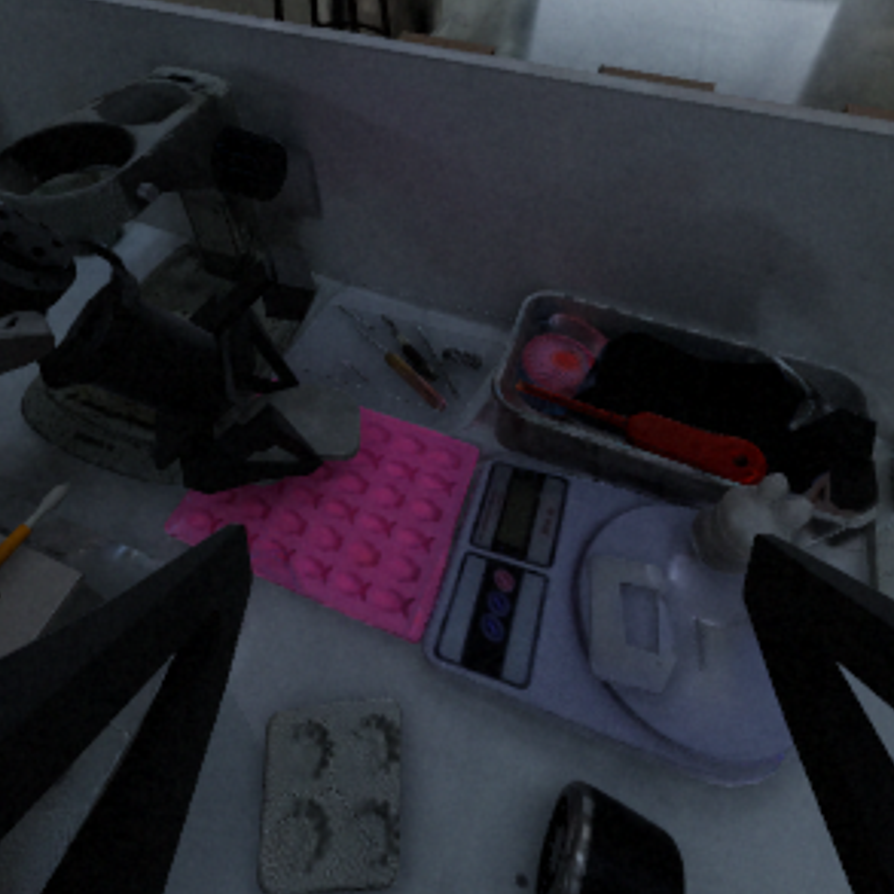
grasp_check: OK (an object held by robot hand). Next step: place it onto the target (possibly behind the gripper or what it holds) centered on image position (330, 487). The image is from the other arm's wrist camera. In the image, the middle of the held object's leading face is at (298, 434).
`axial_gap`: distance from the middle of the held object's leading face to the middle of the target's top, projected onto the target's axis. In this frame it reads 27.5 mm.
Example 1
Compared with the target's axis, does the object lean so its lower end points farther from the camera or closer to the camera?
Closer
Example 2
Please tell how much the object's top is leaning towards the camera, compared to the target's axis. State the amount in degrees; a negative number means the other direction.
-8.6
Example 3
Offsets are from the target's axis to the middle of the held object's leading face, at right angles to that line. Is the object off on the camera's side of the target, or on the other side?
the other side
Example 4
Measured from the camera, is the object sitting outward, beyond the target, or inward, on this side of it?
Outward
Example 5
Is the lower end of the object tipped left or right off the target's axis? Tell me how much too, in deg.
0.8° right
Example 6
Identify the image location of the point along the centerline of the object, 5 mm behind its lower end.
(297, 430)
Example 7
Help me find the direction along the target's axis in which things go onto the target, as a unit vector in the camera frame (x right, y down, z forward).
[0.01, 0.68, 0.74]
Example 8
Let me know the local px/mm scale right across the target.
1.4
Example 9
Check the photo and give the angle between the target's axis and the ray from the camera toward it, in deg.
26.3
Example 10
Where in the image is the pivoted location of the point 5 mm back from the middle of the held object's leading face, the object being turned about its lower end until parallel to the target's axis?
(297, 431)
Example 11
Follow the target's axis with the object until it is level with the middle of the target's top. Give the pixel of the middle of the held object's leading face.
(303, 452)
